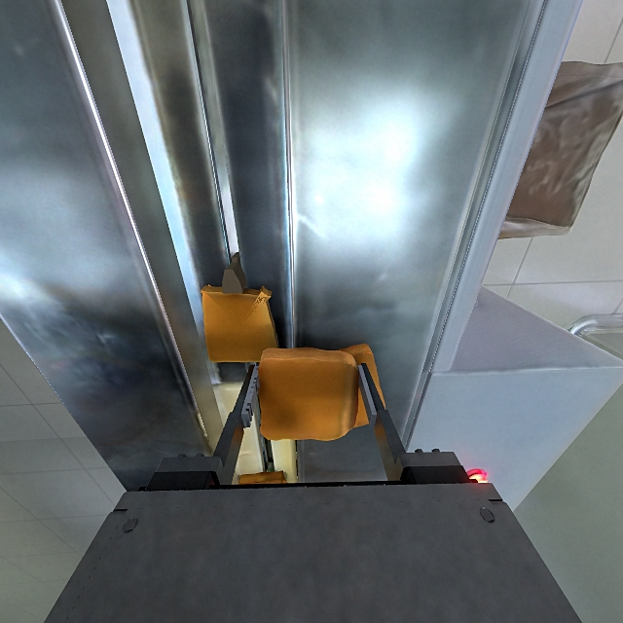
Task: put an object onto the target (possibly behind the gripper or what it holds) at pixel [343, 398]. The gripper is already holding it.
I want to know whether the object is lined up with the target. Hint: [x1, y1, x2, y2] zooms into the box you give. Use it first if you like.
[160, 170, 480, 490]
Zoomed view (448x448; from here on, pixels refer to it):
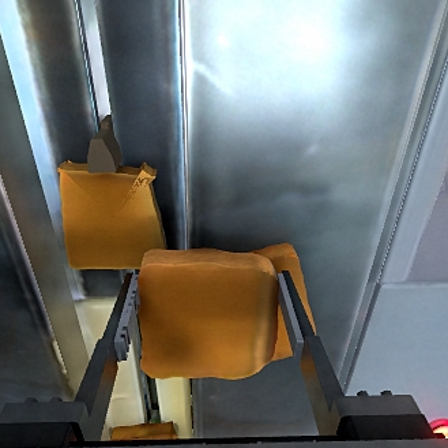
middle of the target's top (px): (257, 319)
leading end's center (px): (208, 310)
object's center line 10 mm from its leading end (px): (208, 323)
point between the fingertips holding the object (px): (208, 280)
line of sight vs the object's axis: 47.4 deg
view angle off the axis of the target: 49.3 deg
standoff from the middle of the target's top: 5 mm
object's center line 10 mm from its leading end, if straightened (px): (209, 323)
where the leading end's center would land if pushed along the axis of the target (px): (208, 303)
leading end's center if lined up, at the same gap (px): (259, 325)

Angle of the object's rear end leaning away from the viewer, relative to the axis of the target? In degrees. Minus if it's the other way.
+0.4

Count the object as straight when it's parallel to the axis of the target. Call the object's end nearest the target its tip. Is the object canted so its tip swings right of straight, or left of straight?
Right

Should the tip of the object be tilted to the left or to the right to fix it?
The tip should be tilted to the left.

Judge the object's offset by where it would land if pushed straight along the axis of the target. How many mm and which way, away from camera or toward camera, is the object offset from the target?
19 mm toward the camera.

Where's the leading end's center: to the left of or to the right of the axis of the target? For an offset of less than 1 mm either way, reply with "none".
left

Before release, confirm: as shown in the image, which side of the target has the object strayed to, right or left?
Left
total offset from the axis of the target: 35 mm
